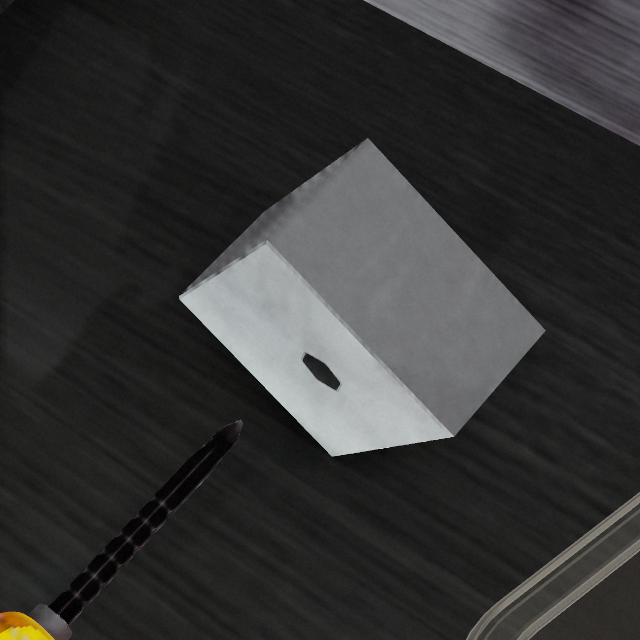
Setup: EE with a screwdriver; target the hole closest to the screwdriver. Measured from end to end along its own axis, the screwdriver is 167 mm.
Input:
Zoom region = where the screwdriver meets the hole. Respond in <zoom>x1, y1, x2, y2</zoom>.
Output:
<zoom>160, 260, 420, 520</zoom>
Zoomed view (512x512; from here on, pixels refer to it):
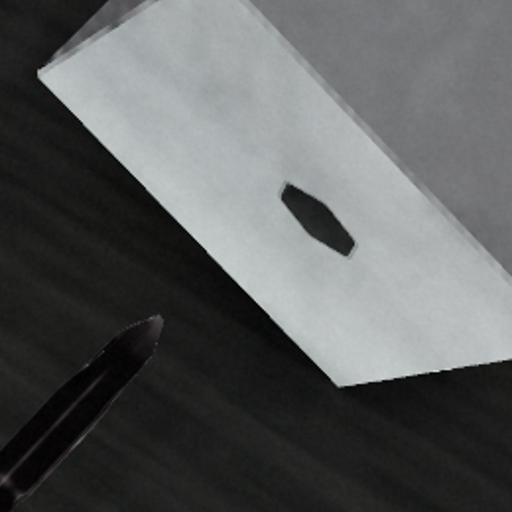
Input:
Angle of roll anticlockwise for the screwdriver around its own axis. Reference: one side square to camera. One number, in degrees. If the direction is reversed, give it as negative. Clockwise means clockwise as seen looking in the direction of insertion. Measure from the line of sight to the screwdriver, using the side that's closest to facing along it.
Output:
-9
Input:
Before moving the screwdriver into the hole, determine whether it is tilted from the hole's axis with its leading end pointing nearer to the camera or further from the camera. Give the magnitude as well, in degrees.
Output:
further, 3 degrees
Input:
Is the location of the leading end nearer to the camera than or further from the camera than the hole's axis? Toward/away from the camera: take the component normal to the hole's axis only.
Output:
nearer
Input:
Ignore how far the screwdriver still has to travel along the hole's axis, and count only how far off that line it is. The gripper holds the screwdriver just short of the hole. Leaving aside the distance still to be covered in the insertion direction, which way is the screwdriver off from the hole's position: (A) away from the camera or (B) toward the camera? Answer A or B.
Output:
B
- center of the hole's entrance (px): (317,220)
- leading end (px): (160,317)
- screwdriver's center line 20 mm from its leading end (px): (38,448)
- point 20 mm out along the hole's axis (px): (202,344)
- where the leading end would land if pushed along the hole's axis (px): (293,175)
